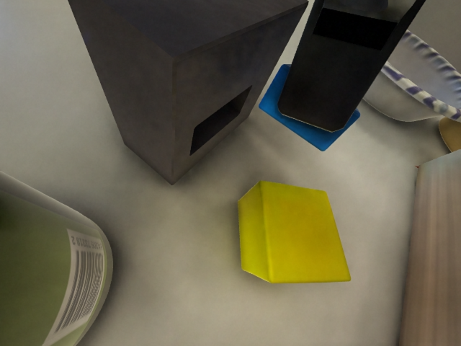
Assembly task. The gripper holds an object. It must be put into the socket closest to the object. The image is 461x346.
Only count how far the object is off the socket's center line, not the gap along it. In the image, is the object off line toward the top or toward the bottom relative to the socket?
Toward the top
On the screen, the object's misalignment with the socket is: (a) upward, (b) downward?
(a) upward
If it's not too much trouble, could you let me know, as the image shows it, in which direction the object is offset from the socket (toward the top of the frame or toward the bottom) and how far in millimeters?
Toward the top of the frame, 26 mm
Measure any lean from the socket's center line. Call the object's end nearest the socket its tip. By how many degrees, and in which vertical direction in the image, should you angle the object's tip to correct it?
4° up
